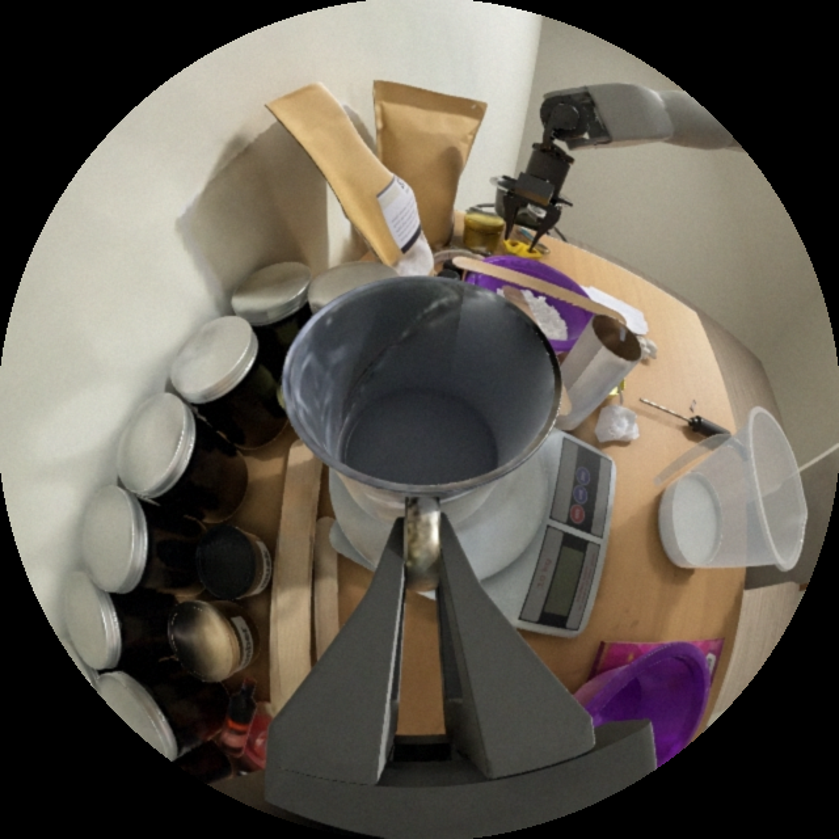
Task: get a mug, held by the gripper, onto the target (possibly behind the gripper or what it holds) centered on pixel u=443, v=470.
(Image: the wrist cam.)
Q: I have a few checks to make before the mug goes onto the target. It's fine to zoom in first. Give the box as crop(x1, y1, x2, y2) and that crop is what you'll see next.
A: crop(250, 250, 670, 670)
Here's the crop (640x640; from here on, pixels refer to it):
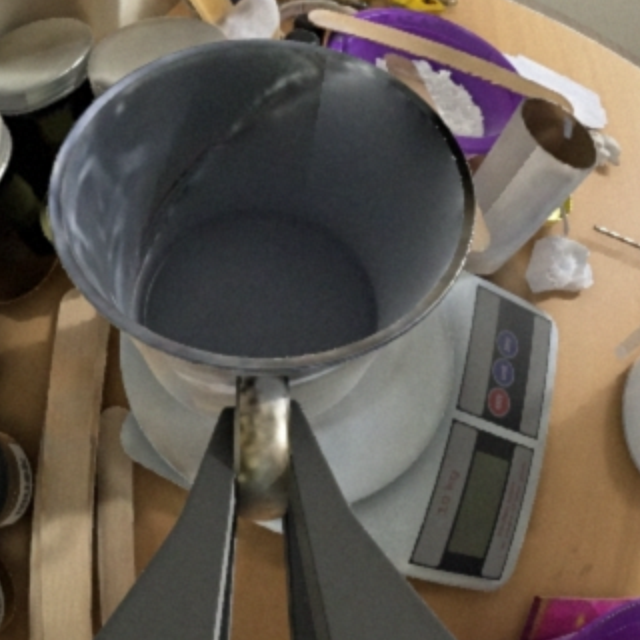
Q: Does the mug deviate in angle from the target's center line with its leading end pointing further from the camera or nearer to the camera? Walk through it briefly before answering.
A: If it were straight, the mug would be seen about 22° from end-on
It's seen about 24° from end-on
Its top leans 24 - 22 = 2° further from the camera, so its leading end points nearer to the camera
Final answer: Nearer
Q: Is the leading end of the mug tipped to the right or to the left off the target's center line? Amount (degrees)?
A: Right, 2 degrees
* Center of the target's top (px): (293, 335)
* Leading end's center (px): (258, 311)
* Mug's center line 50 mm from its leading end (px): (261, 240)
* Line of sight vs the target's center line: 20 degrees
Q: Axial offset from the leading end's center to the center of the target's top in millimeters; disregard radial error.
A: Can't tell exactly at this size: about 12 to 32 mm. A closer look would help.
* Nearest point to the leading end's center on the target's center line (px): (301, 313)
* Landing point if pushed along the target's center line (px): (255, 334)
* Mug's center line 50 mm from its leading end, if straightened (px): (265, 247)
